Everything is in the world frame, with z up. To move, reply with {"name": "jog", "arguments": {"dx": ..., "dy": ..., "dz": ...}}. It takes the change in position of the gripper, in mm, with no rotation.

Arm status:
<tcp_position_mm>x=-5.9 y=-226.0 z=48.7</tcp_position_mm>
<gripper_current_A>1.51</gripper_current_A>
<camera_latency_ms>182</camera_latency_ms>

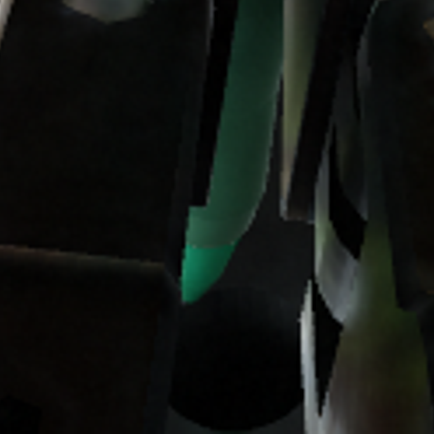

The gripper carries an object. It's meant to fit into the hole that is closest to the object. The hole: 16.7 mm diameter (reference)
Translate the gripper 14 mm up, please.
{"name": "jog", "arguments": {"dx": 0.0, "dy": 0.0, "dz": 14.0}}
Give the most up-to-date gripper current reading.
1.51 A
